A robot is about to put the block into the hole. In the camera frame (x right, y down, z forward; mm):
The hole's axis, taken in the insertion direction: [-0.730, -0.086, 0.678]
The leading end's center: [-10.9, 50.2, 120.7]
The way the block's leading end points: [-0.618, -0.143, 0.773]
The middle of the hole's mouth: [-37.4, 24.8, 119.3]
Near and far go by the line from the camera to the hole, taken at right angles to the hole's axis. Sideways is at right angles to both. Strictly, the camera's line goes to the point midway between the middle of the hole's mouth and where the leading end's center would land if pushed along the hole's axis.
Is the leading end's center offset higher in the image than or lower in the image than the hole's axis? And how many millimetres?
9.6 mm lower
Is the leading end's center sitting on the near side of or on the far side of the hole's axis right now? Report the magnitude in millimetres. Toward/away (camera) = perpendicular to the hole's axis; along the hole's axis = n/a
28.8 mm to the far side
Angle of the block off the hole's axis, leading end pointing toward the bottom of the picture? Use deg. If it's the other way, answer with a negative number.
-7
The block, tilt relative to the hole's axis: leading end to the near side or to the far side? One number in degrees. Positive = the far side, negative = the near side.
5
